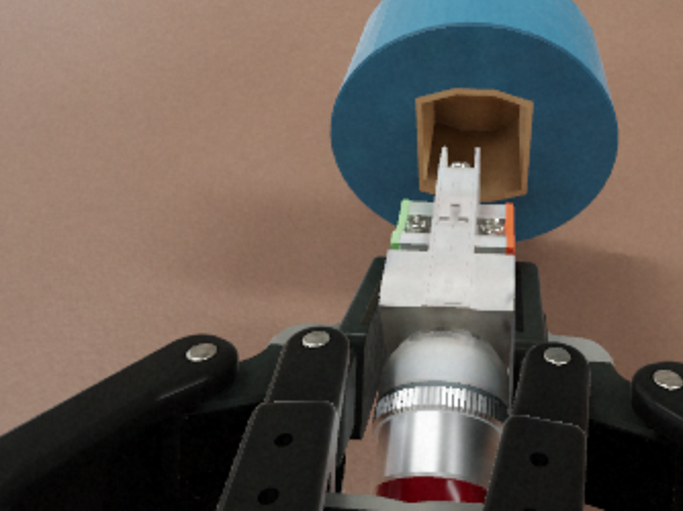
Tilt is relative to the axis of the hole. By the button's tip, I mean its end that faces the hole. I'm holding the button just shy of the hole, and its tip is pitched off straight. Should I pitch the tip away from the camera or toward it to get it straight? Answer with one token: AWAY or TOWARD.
AWAY
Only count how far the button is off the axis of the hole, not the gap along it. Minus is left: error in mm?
-2.8 mm
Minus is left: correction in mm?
2.8 mm
